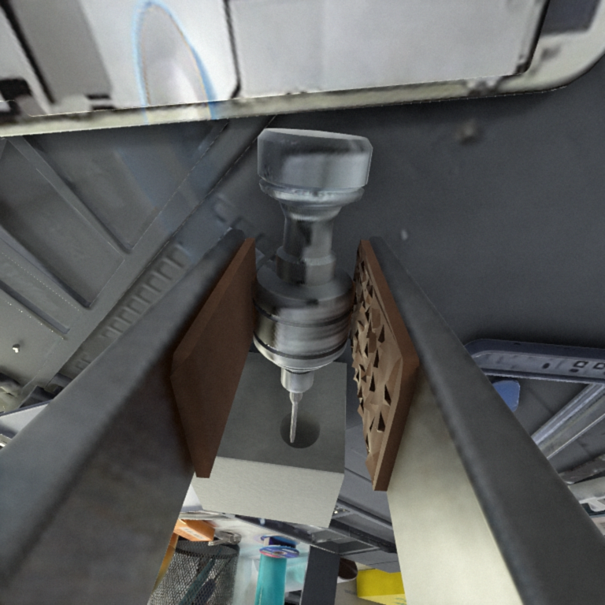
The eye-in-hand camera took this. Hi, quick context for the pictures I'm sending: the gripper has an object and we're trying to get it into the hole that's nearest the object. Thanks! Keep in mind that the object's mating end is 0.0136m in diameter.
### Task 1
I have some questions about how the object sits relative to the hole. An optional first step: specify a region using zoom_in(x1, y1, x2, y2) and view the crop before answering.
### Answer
zoom_in(160, 365, 400, 605)
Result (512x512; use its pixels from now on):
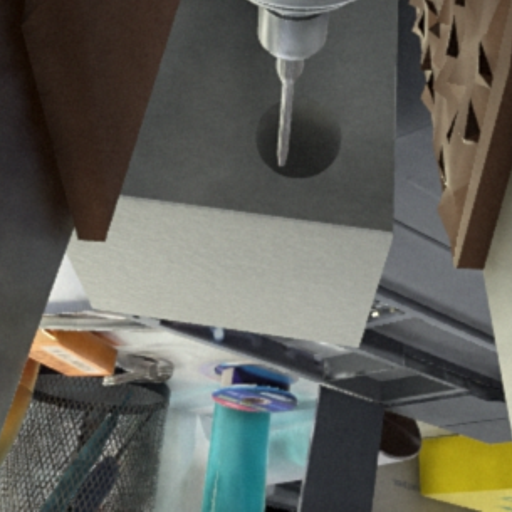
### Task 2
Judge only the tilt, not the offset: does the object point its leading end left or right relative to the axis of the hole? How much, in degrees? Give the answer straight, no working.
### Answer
left, 1°
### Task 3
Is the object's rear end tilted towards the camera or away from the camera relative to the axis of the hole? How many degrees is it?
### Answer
away, 12°
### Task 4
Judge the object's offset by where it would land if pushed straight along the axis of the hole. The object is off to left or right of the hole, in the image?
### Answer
Left
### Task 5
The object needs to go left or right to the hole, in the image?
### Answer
Right
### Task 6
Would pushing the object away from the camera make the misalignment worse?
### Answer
No
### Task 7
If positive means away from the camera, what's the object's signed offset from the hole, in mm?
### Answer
-6.6 mm
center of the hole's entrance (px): [298, 135]
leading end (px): [281, 164]
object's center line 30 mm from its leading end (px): [293, 20]
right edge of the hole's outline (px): [341, 138]
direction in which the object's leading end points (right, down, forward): [-0.07, 0.86, 0.50]
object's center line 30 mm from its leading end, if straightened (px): [286, 56]
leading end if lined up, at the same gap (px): [299, 126]
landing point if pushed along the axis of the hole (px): [281, 174]
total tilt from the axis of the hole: 12°
